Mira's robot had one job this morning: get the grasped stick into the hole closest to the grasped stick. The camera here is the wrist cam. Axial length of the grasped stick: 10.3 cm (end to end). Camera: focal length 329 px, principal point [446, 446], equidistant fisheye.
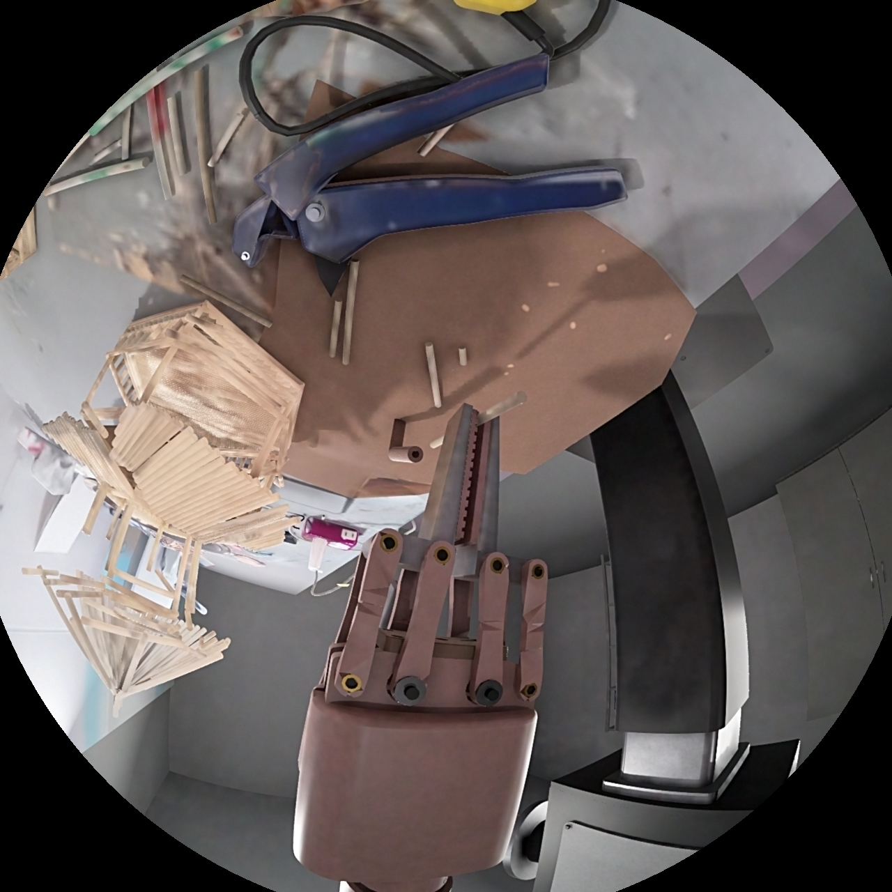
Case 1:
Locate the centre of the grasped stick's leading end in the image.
[433, 444]
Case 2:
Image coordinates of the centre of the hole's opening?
[415, 454]
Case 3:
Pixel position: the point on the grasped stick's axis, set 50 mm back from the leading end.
[463, 428]
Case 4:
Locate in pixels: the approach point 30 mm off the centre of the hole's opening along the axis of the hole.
[432, 454]
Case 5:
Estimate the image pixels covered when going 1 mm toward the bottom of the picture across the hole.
1.5
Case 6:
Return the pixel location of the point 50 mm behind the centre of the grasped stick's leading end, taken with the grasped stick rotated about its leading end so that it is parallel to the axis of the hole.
[470, 442]
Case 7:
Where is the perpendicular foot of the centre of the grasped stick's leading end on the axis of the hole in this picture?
[422, 454]
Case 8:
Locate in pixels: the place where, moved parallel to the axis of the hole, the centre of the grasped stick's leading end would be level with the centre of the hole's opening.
[426, 445]
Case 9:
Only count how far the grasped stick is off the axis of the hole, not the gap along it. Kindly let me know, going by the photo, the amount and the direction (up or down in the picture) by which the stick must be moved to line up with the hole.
Down, 5.9 mm
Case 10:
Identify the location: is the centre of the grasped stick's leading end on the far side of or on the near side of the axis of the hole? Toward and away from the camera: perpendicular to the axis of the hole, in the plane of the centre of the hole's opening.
far side
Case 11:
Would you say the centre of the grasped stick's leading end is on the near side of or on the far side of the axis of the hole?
far side
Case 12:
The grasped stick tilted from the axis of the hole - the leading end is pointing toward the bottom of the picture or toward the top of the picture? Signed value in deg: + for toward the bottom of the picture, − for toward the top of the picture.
8
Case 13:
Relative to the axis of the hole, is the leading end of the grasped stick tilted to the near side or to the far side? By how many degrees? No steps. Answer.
far side, 4°
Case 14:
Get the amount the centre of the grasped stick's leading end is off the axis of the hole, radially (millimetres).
9.6 mm
